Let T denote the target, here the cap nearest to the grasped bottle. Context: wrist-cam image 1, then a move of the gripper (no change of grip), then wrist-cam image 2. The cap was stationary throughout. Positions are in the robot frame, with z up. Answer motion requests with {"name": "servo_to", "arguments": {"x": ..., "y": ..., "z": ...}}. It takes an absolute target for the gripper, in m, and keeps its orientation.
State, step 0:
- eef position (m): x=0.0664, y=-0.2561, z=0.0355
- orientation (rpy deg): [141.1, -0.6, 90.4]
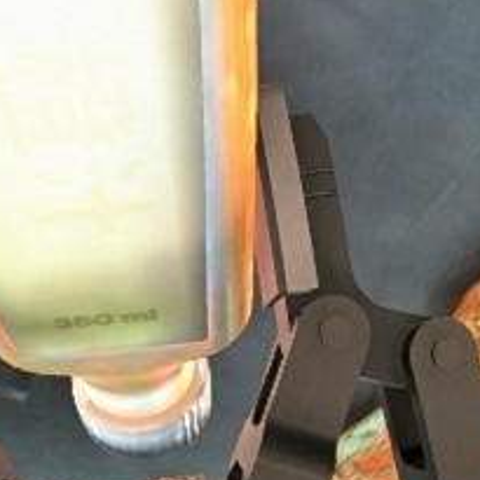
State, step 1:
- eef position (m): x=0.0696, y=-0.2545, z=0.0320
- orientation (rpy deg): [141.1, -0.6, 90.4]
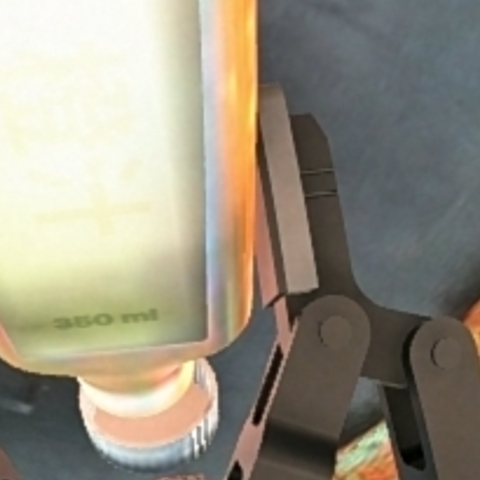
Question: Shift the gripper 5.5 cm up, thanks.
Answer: {"name": "servo_to", "arguments": {"x": 0.0696, "y": -0.2545, "z": 0.0870}}

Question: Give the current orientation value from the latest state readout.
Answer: [141.1, -0.6, 90.4]
